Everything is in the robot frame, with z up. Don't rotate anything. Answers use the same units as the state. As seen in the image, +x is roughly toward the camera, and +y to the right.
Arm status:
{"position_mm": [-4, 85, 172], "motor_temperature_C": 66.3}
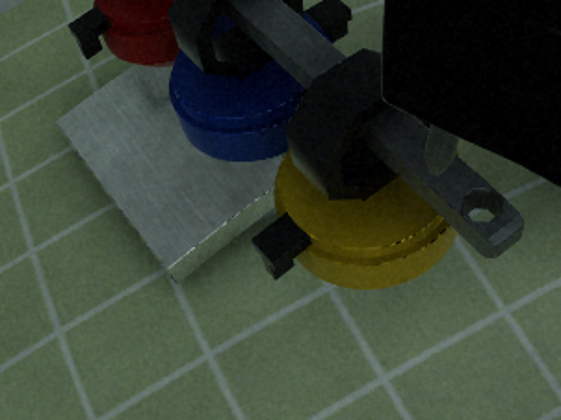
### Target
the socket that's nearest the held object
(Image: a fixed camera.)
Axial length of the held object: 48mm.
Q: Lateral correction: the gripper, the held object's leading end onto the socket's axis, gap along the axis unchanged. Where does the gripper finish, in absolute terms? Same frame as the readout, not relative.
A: [-4, 94, 172]
